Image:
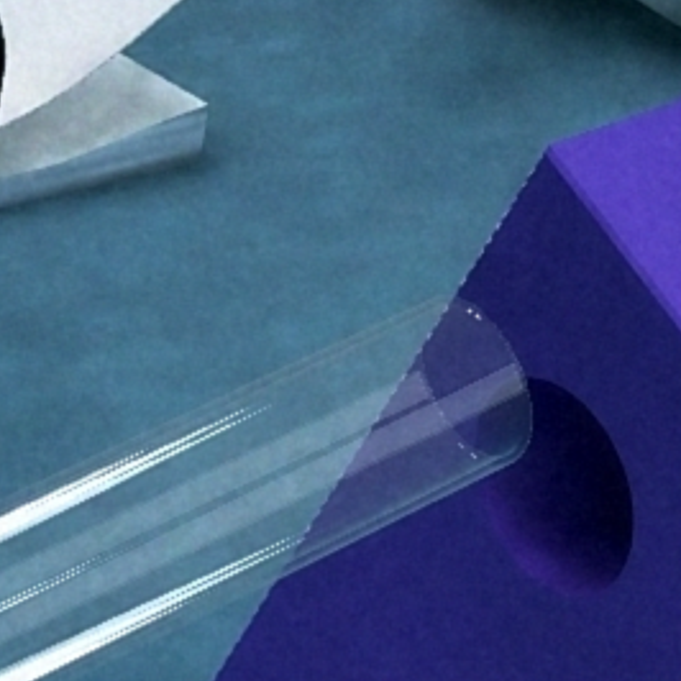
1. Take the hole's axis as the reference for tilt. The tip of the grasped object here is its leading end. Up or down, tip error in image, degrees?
Up 4°
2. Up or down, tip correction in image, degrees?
Down 4°
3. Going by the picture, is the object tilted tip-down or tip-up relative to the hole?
tip-up
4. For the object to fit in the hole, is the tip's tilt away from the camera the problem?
No
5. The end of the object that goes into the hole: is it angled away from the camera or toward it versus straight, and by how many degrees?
Toward the camera, 7°
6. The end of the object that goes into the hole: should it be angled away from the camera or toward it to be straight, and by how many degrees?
Away from the camera, 7°
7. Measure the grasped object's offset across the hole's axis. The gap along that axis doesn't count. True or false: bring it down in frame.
True
